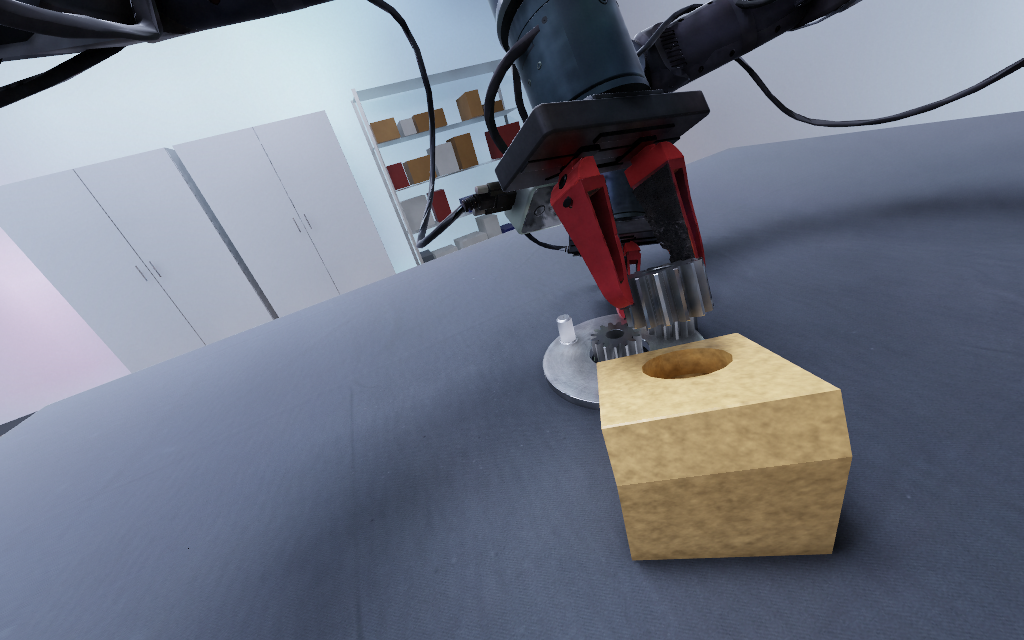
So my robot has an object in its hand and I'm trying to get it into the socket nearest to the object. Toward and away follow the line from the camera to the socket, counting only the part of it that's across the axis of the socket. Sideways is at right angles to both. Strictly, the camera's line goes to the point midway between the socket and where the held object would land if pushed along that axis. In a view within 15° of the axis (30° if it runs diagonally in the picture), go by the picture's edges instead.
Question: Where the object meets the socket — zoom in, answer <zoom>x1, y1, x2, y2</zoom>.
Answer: <zoom>600, 240, 770, 410</zoom>
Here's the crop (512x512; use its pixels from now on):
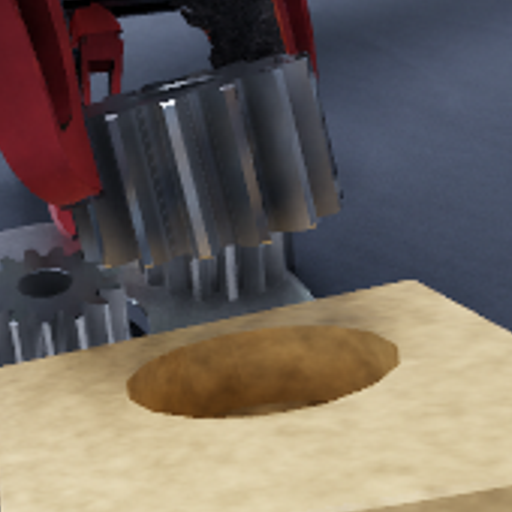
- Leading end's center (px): (207, 229)
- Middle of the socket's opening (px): (255, 368)
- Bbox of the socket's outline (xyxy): [126, 325, 399, 418]
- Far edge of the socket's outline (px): (245, 330)
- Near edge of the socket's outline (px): (267, 415)
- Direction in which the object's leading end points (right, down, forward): [0.29, 0.95, 0.12]
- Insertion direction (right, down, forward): [0.28, 0.95, 0.13]
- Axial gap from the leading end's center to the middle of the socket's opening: 26 mm
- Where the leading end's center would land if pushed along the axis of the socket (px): (240, 369)
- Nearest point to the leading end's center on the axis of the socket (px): (222, 227)
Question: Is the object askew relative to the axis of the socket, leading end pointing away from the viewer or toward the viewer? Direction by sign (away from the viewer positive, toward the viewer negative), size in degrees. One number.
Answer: 0
